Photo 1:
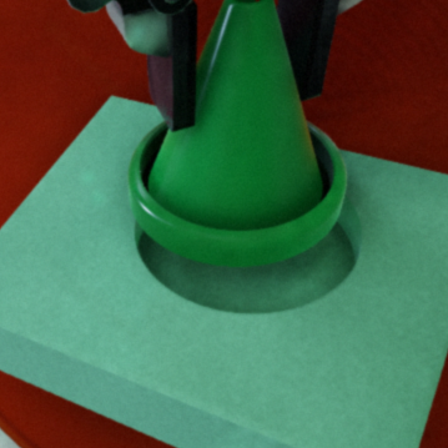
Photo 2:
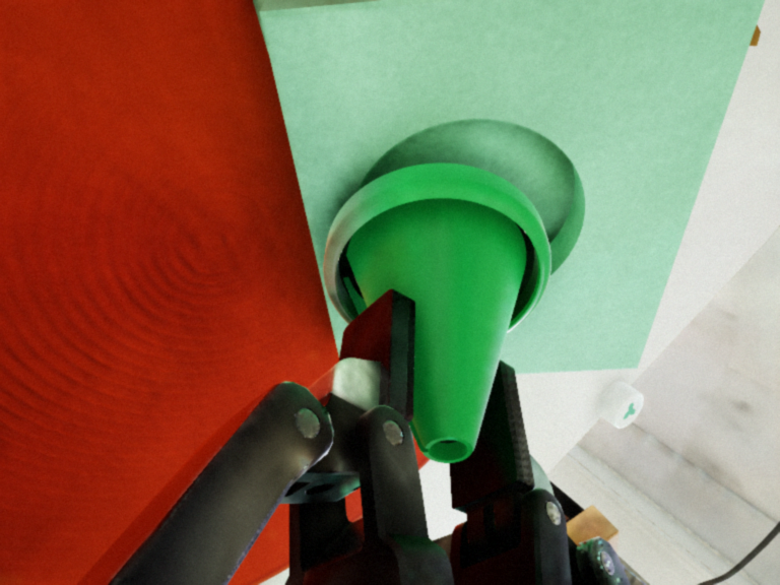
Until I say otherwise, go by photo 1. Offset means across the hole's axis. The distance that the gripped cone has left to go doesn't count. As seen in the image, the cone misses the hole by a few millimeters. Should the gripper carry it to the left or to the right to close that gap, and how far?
To the right, 4.9 mm
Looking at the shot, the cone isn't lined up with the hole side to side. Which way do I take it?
Right
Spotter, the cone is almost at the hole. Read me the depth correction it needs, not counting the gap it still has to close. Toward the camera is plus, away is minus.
+12.5 mm
